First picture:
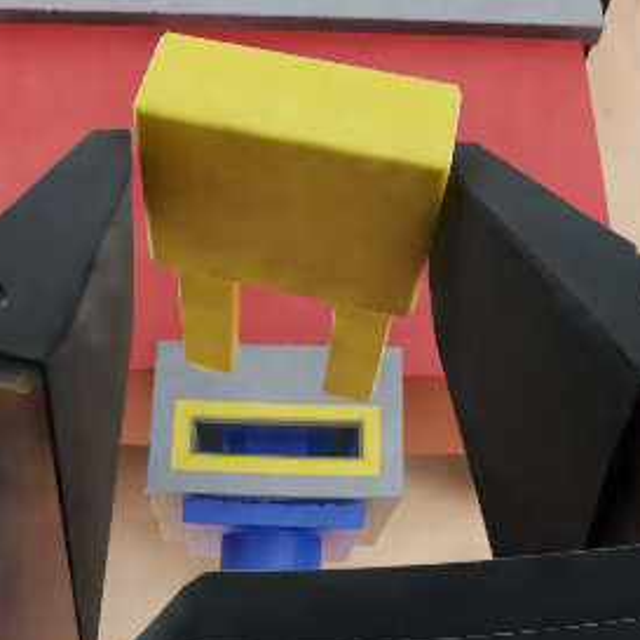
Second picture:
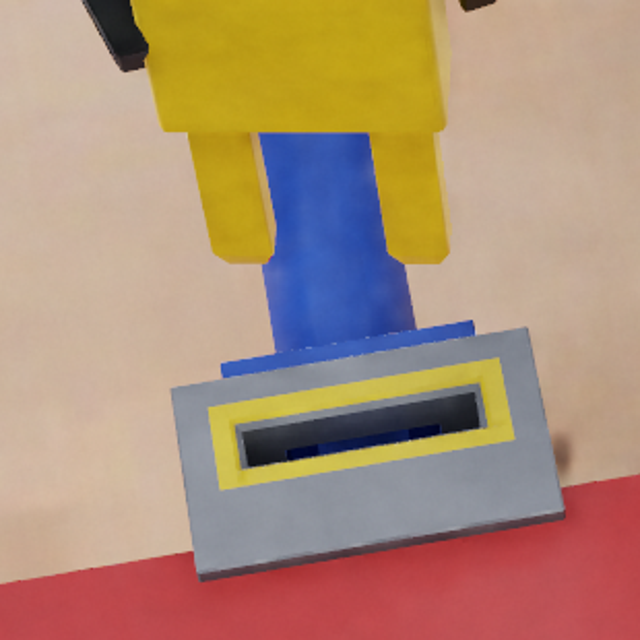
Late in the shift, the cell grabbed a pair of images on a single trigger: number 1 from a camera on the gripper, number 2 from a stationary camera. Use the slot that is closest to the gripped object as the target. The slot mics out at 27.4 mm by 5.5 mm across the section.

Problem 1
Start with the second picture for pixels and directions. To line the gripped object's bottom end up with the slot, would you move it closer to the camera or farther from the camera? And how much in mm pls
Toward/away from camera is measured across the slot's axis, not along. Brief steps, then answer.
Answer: The second picture: lower end at (335, 258), slot at (360, 423)
The first picture: lower end at (279, 382), slot at (276, 438)
Let g be the gap along the axis, d the offset away from the second picture's camera, and s the offset to the right in the second picture
s ≈ 0.3 mm
In the second picture it looks 18.3 mm out along the axis: 0.6 g + 0.8 d = 18.3
In the first picture it looks 7.9 mm out along the axis: 0.27 g - 0.96 d - 0.04 s = 7.9
Solving: g = 30.2 mm, d = 0.2 mm
Final answer: 0.2 mm closer

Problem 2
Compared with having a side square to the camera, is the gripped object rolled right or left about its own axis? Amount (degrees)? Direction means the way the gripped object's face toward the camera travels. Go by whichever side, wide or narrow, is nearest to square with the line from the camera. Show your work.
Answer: Across its lower end, its midline runs from (224, 258) to (446, 258)
Square to the camera, that would run from (225, 277) to (445, 239)
So it's rolled about 12° left
Final answer: 12° left

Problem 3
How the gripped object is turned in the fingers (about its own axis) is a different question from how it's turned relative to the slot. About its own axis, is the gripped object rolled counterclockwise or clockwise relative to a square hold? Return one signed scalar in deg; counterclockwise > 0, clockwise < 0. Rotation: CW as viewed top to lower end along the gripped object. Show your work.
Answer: Across its lower end, its midline runs from (224, 258) to (446, 258)
Square in the fingers, that would run from (226, 283) to (444, 233)
So it's rolled about 15° clockwise
Final answer: -15

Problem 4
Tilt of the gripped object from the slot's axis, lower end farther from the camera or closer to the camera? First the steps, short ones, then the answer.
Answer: If it were straight, the gripped object would be seen about 39° from end-on
It's seen about 32° from end-on
Its top leans 39 - 32 = 7° closer to the camera, so its lower end points farther from the camera
Final answer: Farther

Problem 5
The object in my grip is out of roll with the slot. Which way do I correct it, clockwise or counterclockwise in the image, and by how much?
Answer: Counterclockwise, by 12°.
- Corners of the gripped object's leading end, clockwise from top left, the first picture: (196, 355), (367, 392), (363, 408), (192, 370)
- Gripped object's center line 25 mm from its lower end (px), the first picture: (286, 291)
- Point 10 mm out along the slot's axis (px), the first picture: (278, 421)
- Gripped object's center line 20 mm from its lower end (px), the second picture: (317, 160)
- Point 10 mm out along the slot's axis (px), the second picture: (351, 370)
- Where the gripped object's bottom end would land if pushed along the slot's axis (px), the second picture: (362, 421)
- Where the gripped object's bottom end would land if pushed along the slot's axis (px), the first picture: (274, 439)

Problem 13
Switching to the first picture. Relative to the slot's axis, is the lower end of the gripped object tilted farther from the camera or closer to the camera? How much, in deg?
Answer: 7° closer

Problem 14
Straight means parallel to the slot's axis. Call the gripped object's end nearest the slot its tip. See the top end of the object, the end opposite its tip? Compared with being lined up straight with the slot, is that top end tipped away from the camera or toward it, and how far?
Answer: Away from the camera, 7 degrees.
